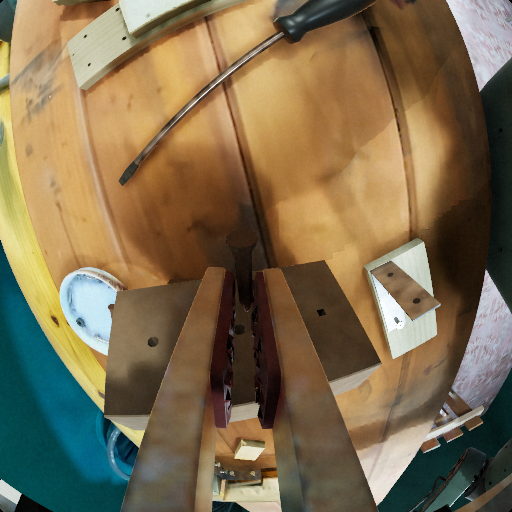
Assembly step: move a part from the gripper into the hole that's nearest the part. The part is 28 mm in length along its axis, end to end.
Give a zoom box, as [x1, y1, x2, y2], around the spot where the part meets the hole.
[170, 260, 360, 450]
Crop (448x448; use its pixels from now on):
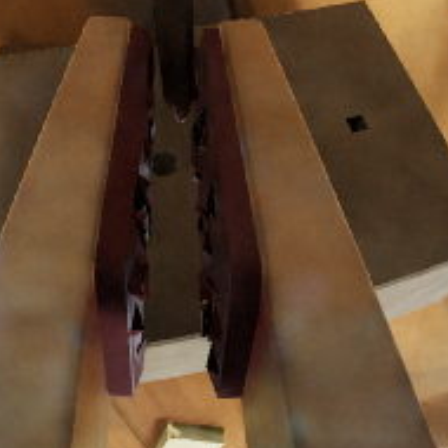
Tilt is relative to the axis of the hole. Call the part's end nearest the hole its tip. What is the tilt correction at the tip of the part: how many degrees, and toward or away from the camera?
5° away from the camera
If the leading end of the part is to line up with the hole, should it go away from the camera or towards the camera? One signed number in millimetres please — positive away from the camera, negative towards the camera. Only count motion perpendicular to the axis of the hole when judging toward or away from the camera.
7.7
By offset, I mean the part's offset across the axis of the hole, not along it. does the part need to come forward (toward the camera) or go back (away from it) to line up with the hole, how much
back, 7.7 mm
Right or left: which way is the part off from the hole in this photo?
It's off to the right.
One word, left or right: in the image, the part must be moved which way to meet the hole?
left
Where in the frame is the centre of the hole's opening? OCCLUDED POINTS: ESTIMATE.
(163, 164)
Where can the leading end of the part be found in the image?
(180, 119)
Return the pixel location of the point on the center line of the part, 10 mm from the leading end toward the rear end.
(176, 67)
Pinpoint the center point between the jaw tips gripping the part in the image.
(173, 85)
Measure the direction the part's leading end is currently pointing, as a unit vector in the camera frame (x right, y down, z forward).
[0.02, 0.80, 0.61]
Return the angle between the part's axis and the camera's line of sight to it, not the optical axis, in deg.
40
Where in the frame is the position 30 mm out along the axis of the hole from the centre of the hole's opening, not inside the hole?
(154, 51)
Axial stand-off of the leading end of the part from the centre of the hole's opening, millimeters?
24.4 mm
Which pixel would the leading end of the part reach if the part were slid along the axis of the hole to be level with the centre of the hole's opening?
(183, 201)
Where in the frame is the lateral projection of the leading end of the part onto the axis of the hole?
(156, 77)
